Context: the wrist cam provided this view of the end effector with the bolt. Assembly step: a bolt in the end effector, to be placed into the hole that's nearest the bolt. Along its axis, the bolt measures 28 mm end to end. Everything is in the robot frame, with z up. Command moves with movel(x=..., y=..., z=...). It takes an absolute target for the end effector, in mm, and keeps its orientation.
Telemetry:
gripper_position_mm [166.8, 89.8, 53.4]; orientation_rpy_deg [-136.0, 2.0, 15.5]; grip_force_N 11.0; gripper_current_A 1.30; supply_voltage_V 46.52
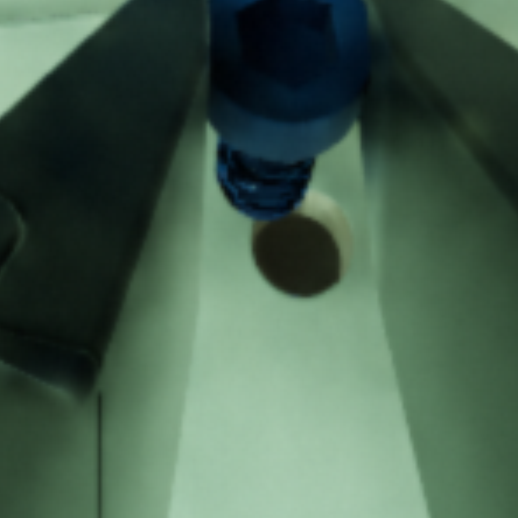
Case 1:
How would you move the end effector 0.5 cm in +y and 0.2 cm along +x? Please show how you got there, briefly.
Now at [166.8, 89.8, 53.4]
Move by [2.0, 5.0, 0.0]
x: 166.8 + 2.0 = 168.8
y: 89.8 + 5.0 = 94.8
z: 53.4 + 0.0 = 53.4
Answer: movel(x=168.8, y=94.8, z=53.4)
